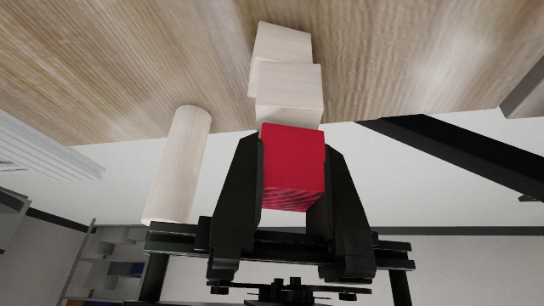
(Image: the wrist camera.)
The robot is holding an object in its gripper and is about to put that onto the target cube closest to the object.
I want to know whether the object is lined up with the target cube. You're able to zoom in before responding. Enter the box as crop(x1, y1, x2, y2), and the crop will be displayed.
crop(180, 80, 350, 250)
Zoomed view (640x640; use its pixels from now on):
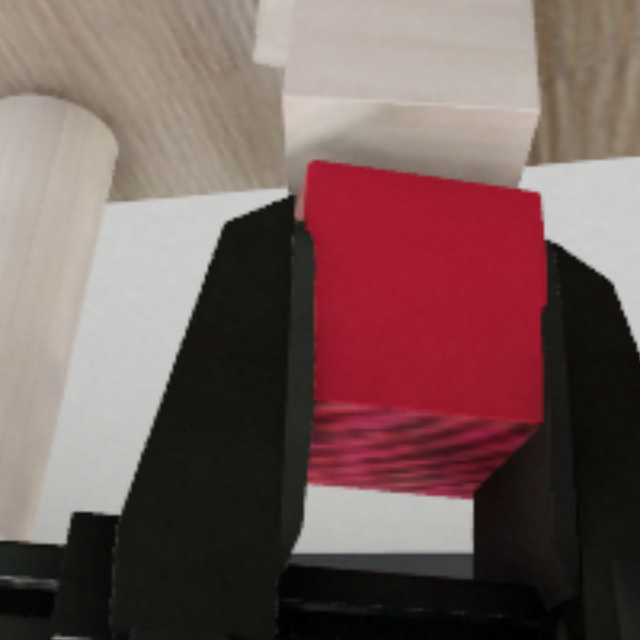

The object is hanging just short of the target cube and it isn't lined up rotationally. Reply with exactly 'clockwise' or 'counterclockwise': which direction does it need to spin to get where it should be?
counterclockwise

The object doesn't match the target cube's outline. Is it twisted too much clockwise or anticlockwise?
clockwise

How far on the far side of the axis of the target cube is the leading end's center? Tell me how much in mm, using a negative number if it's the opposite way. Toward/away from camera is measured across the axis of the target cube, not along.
6

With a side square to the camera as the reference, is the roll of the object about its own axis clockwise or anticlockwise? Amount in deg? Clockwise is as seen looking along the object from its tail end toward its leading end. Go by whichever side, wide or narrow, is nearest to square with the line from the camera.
clockwise, 13.0°

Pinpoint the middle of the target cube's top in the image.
(402, 183)

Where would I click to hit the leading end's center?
(400, 237)

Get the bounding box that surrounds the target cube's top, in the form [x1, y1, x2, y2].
[279, 99, 543, 250]

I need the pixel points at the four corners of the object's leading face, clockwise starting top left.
(308, 157), (544, 191), (473, 301), (278, 277)

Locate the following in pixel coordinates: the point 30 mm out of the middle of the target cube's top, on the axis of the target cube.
(397, 401)

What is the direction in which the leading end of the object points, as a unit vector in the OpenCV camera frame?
[0.04, -0.87, 0.49]

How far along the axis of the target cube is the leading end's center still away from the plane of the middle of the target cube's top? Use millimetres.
4 mm

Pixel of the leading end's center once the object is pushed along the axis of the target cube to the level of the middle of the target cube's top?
(401, 209)

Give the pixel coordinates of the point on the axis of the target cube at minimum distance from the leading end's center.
(402, 211)
